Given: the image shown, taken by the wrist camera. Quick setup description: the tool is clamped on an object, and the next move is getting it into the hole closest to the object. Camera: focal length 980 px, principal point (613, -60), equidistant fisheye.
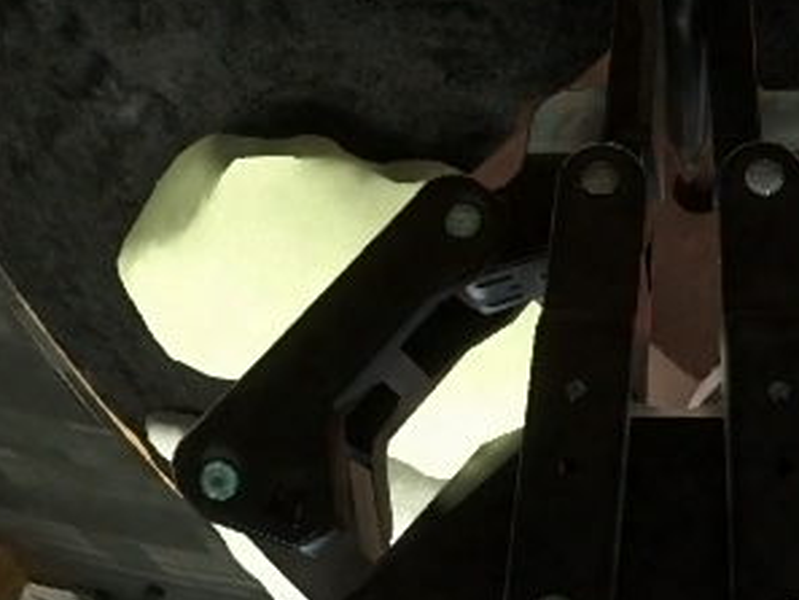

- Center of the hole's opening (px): (698, 189)
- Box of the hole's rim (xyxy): [672, 165, 725, 214]
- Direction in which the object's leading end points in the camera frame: [0.07, 0.73, 0.68]
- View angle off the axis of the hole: 23.4°
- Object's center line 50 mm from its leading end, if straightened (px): (716, 59)
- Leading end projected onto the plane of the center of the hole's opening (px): (683, 204)
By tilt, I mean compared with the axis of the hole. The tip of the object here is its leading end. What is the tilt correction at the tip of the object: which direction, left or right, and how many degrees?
Left, 7.6°
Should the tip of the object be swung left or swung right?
It should be swung left.
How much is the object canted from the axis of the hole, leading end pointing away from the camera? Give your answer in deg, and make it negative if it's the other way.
-8.5
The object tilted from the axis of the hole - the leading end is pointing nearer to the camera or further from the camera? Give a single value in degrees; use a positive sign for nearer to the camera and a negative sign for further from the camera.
8.5
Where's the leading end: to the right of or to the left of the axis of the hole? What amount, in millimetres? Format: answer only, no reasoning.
Left, 2.6 mm
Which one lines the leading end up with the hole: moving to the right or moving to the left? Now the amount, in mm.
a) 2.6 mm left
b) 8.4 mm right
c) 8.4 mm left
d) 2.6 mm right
d
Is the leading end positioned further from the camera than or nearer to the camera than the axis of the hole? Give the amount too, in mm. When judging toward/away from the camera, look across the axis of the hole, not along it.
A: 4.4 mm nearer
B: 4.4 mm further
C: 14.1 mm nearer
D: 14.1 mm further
A
